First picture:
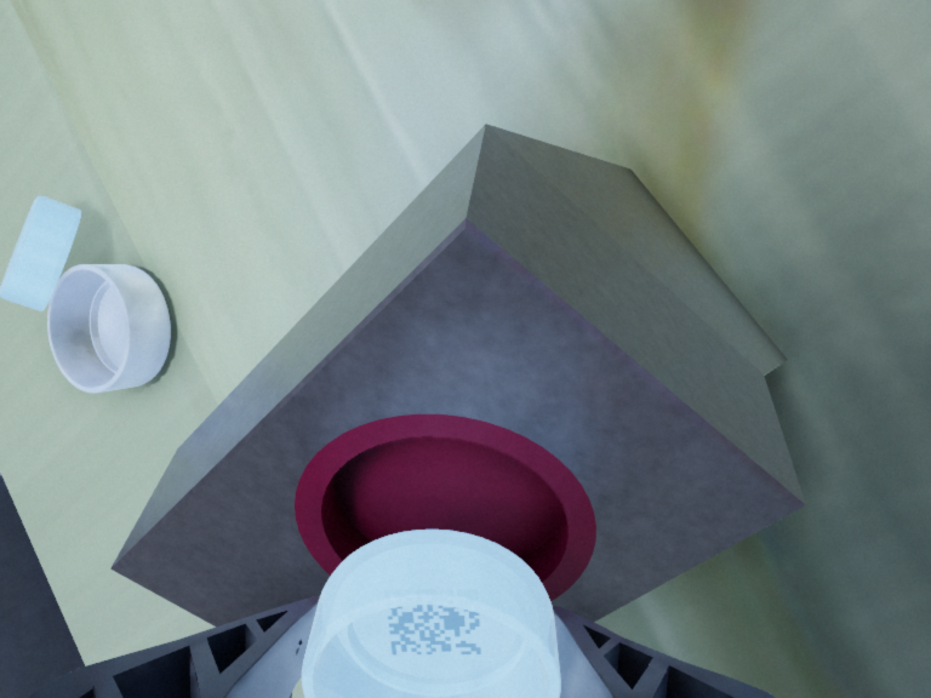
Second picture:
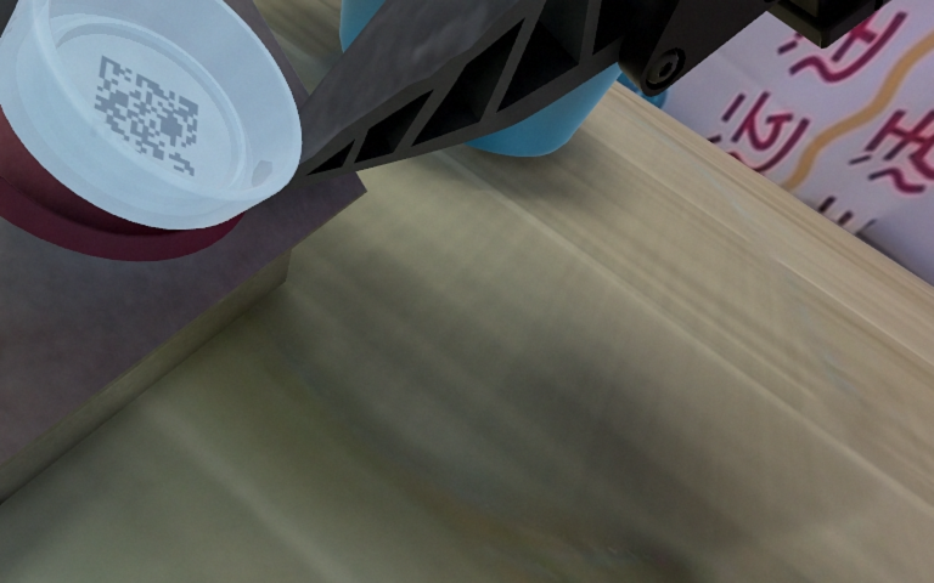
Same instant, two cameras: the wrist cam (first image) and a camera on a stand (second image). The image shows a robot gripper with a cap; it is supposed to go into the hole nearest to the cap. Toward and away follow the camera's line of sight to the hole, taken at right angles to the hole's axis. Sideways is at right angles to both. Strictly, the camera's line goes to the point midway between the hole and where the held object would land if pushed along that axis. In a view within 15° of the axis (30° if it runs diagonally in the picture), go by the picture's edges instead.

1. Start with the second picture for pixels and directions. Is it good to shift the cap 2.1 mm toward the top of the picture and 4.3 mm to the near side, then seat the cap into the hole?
Not yet. That move goes the wrong way. Swing the cap's rear end 8° to the near side, pivoting on its leading end. Shift the cap 2.1 mm toward the top of the picture and 4.3 mm to the far side. Then slide it straight in.

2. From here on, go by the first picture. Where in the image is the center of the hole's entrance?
(443, 529)

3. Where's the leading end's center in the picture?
(436, 613)

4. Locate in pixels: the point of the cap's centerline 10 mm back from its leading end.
(432, 673)

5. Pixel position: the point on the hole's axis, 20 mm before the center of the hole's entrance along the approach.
(424, 650)

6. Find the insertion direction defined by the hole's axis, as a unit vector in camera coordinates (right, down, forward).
[0.10, -0.58, 0.81]

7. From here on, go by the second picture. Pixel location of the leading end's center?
(147, 122)

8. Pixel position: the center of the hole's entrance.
(122, 122)

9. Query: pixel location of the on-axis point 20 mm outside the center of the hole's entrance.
(180, 64)

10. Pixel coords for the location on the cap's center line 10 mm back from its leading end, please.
(186, 88)

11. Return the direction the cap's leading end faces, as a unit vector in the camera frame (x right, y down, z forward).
[-0.83, 0.27, 0.49]

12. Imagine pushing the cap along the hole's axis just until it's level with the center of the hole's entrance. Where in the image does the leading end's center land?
(117, 149)

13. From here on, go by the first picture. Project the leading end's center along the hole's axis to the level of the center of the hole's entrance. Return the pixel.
(445, 551)
